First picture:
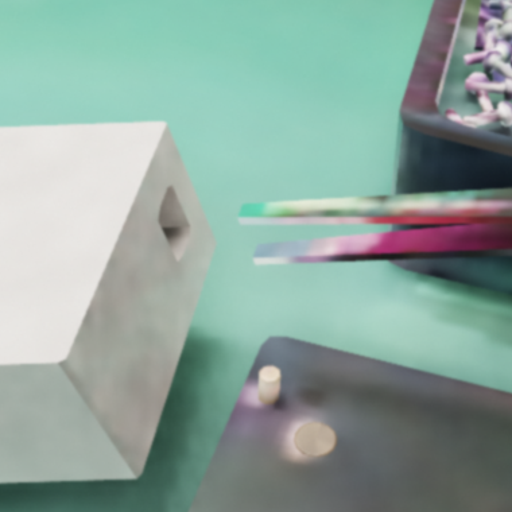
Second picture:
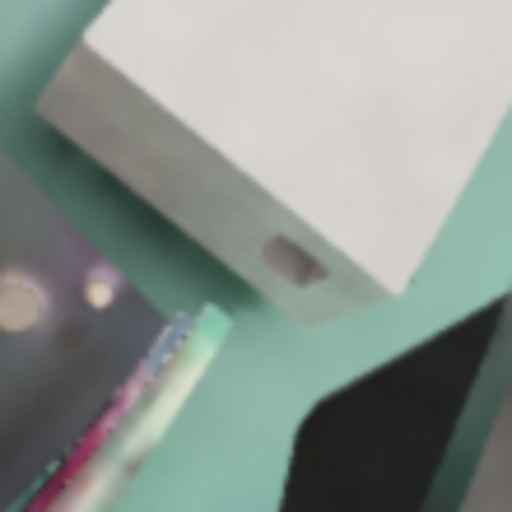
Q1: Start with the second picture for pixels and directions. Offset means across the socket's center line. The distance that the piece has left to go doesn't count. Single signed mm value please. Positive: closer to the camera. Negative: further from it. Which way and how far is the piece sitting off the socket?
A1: 3
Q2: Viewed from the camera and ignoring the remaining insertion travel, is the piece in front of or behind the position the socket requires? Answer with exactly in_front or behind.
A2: in_front
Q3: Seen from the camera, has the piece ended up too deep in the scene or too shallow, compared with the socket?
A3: Too shallow
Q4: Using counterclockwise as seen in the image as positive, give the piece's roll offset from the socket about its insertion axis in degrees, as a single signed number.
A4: -6.3
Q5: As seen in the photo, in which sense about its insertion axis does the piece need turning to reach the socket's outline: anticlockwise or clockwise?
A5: anticlockwise
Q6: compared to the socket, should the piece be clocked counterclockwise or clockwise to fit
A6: counterclockwise
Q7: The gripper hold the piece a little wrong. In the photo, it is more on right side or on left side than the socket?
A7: Left side
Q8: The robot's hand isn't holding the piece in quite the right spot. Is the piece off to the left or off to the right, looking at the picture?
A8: It's off to the left.
